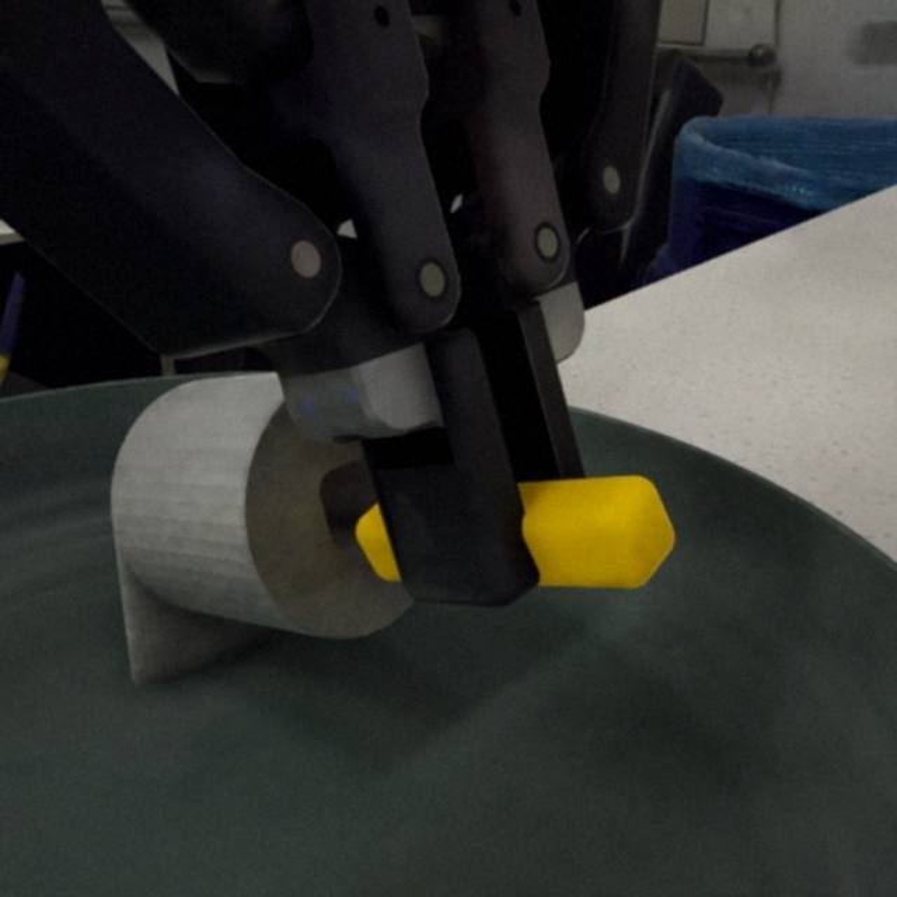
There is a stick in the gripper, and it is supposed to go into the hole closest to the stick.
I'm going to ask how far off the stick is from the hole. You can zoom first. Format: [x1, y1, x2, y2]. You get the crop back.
[170, 300, 600, 730]
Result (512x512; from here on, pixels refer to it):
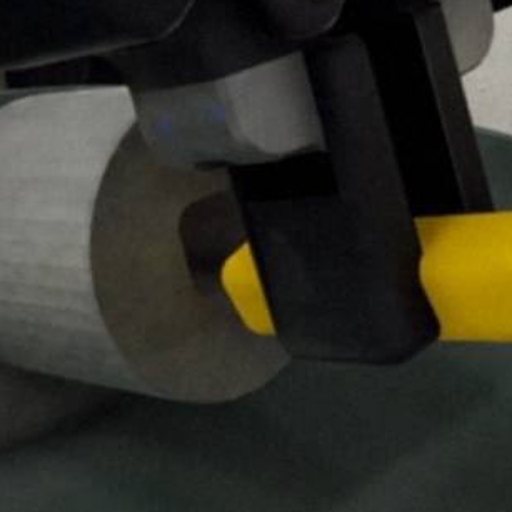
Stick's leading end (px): (253,280)
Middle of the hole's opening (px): (222,241)
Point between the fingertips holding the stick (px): (396,324)
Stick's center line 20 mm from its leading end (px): (356,278)
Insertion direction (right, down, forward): [-0.71, 0.00, 0.70]
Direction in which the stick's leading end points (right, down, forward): [-0.69, 0.07, 0.72]
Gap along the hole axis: 7.6 mm
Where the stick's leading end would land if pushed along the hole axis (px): (217,277)
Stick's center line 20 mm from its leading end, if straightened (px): (359,290)
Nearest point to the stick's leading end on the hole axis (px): (258,243)

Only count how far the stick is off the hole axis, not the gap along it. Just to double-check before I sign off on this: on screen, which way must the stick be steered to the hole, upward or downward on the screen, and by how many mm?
Upward, 5.1 mm

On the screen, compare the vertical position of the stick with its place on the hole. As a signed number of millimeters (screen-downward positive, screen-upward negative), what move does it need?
-5.1 mm

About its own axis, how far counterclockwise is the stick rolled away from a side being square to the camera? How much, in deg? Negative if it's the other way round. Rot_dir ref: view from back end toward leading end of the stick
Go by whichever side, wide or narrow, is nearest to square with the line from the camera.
+34.9

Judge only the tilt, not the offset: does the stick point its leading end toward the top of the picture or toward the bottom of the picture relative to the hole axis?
Down

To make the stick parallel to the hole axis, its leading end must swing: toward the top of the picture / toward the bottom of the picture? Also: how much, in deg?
4.1 degrees up

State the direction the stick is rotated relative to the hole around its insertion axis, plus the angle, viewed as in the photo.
counterclockwise, 14.5°

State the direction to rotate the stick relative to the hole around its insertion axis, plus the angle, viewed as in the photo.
clockwise, 14.5°

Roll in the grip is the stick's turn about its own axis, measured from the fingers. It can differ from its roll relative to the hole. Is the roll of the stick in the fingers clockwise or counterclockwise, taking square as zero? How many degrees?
13.6 degrees counterclockwise

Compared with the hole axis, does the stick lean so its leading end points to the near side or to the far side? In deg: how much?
1.9 degrees to the far side

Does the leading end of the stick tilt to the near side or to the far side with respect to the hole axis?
Far side
